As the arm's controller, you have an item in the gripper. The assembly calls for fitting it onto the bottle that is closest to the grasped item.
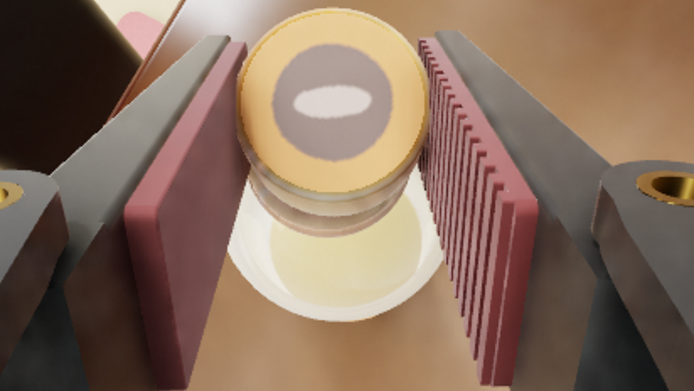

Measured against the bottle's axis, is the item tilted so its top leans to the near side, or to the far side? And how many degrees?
Near side, 1.1°
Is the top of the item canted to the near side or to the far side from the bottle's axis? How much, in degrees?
Near side, 1.1°
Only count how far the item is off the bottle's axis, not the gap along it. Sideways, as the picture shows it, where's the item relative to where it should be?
Too far right
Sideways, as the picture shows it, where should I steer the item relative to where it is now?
Further left
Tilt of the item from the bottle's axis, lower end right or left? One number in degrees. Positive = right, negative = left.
-1.5
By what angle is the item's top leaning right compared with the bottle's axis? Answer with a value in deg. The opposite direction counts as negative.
+1.5
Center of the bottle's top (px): (326, 146)
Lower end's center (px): (333, 126)
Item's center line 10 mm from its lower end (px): (332, 109)
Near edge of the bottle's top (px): (340, 228)
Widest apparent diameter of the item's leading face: 182 px
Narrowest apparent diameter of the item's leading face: 176 px
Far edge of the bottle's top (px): (313, 66)
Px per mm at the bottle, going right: 5.0
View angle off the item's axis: 16.3°
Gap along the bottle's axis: 13 mm
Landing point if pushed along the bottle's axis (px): (336, 146)
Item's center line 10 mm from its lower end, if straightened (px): (331, 108)
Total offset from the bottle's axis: 2 mm
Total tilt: 1.8°
